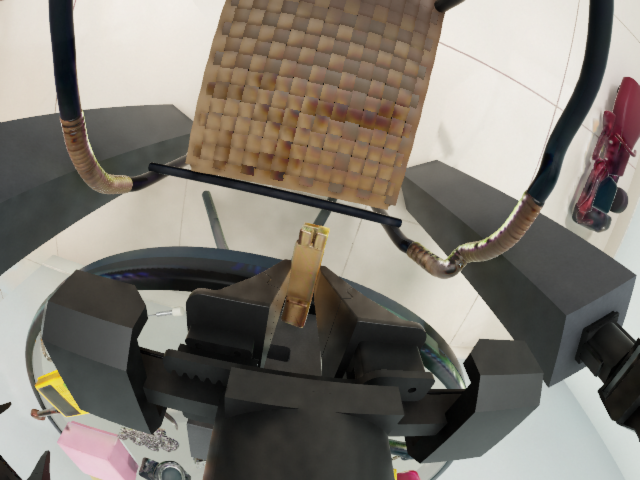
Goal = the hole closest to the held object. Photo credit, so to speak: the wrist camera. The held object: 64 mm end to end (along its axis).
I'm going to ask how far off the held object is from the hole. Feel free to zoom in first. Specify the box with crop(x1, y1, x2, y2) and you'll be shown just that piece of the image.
crop(200, 250, 360, 410)
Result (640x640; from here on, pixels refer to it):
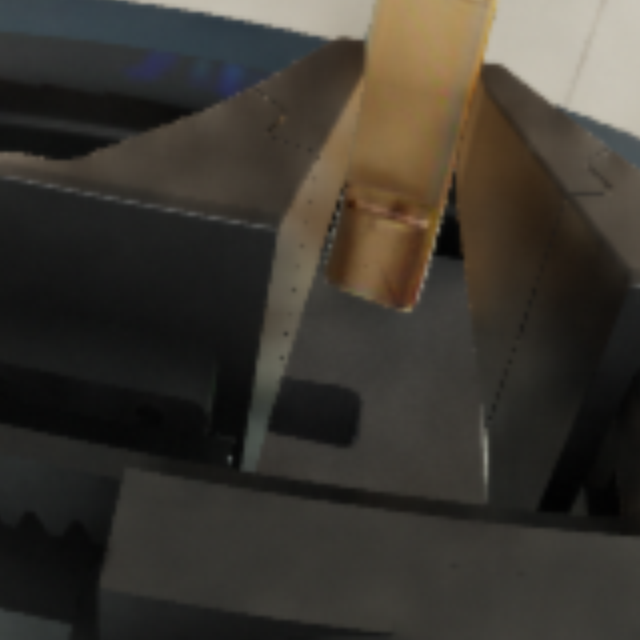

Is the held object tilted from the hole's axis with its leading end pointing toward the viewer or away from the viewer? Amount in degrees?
5° away

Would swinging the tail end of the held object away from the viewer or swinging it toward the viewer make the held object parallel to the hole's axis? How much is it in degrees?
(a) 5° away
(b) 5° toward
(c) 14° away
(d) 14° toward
a

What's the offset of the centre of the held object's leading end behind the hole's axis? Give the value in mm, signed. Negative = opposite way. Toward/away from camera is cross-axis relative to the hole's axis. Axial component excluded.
-1.7

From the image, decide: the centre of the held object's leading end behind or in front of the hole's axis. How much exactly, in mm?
1.7 mm in front
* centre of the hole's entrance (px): (308, 410)
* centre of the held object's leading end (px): (373, 283)
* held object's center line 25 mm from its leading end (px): (403, 156)
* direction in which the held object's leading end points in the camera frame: [-0.22, 0.86, 0.46]
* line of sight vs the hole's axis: 46°
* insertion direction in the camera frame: [-0.22, 0.90, 0.38]
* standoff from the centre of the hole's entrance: 31.2 mm
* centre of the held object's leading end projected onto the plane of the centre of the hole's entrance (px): (340, 424)
